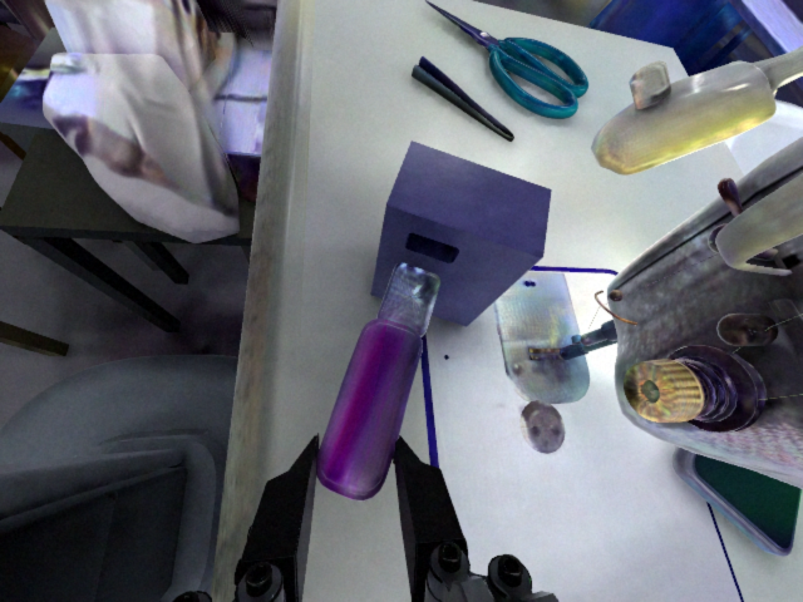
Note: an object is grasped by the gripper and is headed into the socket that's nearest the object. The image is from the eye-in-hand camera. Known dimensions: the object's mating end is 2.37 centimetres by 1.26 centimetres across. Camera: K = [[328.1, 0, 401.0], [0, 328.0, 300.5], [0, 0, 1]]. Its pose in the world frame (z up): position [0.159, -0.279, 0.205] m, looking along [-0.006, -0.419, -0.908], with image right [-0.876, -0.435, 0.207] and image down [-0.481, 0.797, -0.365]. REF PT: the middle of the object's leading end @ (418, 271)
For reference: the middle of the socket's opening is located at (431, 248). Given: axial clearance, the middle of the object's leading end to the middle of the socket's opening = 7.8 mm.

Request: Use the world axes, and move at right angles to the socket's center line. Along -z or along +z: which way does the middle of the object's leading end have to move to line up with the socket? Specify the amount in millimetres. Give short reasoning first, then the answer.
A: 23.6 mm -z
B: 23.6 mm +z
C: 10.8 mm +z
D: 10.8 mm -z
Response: Move right ≈ 2.8 mm, along [-0.98, -0.17, 0.12]
Move to the far side ≈ -10.6 mm, along [-0.12, -0.02, -0.99]
z: 2.8 × 0.12 + -10.6 × -0.99 = 10.8 mm
Answer: C

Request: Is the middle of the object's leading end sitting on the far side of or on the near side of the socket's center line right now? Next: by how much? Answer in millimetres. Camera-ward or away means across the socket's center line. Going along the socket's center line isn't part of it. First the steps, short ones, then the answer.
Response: Leading end at (418, 271), socket at (431, 248)
Gap along the axis ≈ 7.8 mm
Pushed straight in, it lands at (422, 258)
Its miss has a component of 12.1 px to the far side
Scale that way ≈ 1.14 px/mm
Offset = 12.1 / 1.14 = 10.6 mm
Answer: 10.6 mm to the far side

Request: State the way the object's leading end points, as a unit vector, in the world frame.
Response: [0.17, -0.98, 0.07]

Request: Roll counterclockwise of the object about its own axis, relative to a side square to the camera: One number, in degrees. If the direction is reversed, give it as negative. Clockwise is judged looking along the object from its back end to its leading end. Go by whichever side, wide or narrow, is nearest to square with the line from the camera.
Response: -4

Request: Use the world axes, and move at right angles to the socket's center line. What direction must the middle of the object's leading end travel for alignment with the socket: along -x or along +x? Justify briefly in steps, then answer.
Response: Move right ≈ 2.8 mm, along [-0.98, -0.17, 0.12]
Move to the far side ≈ -10.6 mm, along [-0.12, -0.02, -0.99]
x: 2.8 × -0.98 + -10.6 × -0.12 = -1.5 mm
Answer: -x

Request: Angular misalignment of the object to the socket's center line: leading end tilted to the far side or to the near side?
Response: Near side

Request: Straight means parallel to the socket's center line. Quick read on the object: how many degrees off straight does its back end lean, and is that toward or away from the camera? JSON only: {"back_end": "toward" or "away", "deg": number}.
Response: {"back_end": "away", "deg": 4}

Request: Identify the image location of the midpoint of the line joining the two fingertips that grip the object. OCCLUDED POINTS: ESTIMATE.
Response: (355, 434)

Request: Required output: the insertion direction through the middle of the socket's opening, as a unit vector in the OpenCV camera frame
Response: [0.28, -0.87, 0.41]

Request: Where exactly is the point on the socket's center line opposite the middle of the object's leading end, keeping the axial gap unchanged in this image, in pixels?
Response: (427, 262)
